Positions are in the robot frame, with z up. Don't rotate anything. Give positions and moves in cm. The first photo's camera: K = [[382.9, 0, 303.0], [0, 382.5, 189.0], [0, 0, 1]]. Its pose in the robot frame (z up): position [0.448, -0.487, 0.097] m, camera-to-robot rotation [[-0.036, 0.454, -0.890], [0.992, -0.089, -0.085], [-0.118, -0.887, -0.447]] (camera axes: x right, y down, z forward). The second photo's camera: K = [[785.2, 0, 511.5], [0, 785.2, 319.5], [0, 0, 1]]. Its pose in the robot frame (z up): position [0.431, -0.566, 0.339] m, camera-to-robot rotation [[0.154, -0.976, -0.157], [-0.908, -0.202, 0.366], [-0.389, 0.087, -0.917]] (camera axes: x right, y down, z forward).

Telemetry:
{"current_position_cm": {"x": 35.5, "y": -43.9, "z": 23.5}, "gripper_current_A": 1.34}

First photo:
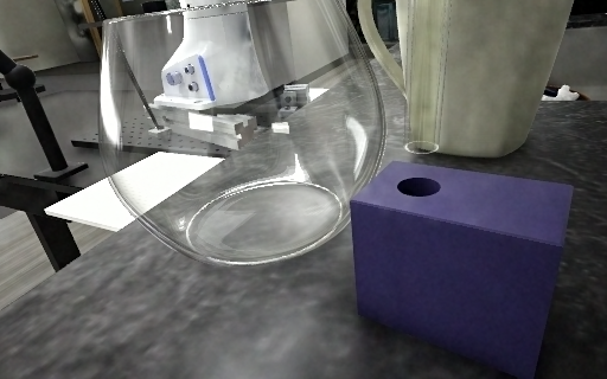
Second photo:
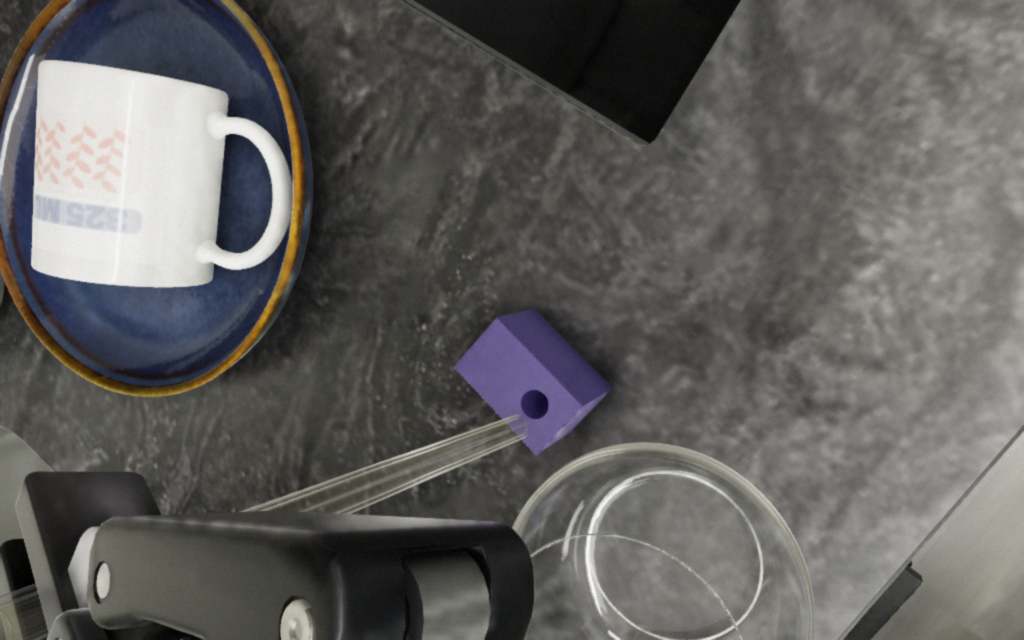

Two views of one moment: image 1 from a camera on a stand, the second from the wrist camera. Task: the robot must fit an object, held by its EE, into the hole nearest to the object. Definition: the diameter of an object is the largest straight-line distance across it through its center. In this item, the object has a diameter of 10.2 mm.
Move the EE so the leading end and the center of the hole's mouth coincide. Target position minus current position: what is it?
{"x": 0.8, "y": -0.2, "z": -0.9}

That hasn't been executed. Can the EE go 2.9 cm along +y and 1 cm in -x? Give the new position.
{"x": 34.5, "y": -41.0, "z": 23.5}
